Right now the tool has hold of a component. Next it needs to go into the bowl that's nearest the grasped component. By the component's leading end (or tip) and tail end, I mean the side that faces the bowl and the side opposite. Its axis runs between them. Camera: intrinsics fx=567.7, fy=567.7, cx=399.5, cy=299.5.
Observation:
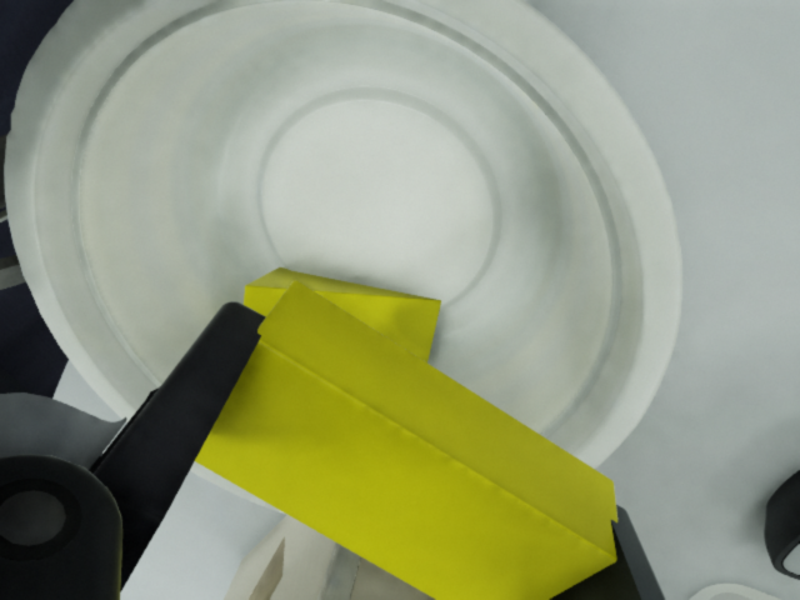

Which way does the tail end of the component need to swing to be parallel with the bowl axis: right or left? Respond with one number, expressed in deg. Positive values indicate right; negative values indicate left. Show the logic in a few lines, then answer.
Leading end at (411, 433)
10 mm back along its center line: (398, 481)
If it were straight, that would be at (399, 481)
The difference has a component of 1.6 px left
At about 6.52 px/mm, that's 1.6 / 6.52 = 0.2 mm
Its tail end leans asin(0.2 / 10) = 1° that way, so its leading end points right
Answer: 1
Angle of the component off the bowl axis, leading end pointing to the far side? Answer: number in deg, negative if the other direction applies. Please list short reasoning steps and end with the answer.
Leading end at (411, 433)
10 mm back along its center line: (398, 481)
If it were straight, that would be at (399, 481)
The difference has a component of 0.4 px to the far side
At about 4.32 px/mm, that's 0.4 / 4.32 = 0.1 mm
Its tail end leans asin(0.1 / 10) = 1° that way, so its leading end points to the near side
Answer: -1
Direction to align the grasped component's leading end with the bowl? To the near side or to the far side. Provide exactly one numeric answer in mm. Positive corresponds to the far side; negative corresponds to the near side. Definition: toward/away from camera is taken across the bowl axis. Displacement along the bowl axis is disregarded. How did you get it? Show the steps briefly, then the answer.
Leading end at (411, 433), bowl at (317, 322)
Gap along the axis ≈ 35.3 mm
Pushed straight in, it lands at (440, 316)
Its miss has a component of 51.2 px to the near side
Scale that way ≈ 3.54 px/mm
Offset = 51.2 / 3.54 = 14.5 mm
Answer: 14.5
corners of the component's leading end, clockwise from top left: (295, 277), (614, 480), (501, 555), (227, 391)
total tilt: 2 degrees
